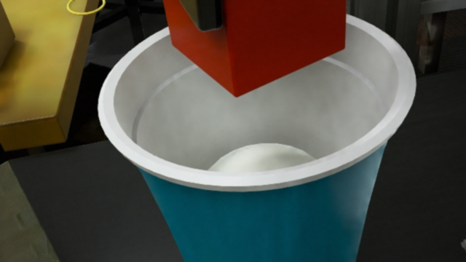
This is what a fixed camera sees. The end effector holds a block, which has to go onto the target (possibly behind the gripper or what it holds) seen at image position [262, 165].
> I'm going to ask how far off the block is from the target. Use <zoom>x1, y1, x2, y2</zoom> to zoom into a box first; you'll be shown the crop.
<zoom>120, 0, 370, 250</zoom>
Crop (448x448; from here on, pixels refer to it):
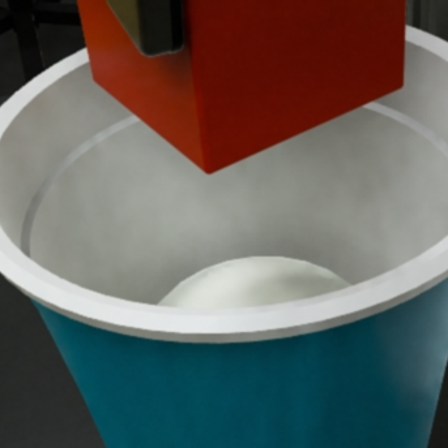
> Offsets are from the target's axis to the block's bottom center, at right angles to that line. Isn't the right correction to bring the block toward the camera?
Yes
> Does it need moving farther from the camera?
No.
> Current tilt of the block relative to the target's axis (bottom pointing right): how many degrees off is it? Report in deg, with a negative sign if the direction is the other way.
0
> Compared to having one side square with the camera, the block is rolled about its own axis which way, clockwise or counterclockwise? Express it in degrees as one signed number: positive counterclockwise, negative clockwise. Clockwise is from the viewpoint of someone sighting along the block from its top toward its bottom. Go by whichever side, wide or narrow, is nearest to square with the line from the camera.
32
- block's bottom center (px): (242, 85)
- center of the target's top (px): (254, 296)
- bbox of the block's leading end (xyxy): [92, 13, 405, 178]
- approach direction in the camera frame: [0.11, 0.77, 0.63]
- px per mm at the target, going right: 4.8
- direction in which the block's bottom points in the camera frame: [0.11, 0.78, 0.62]
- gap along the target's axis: 41.3 mm
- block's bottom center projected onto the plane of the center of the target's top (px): (258, 247)
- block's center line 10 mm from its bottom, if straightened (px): (238, 38)
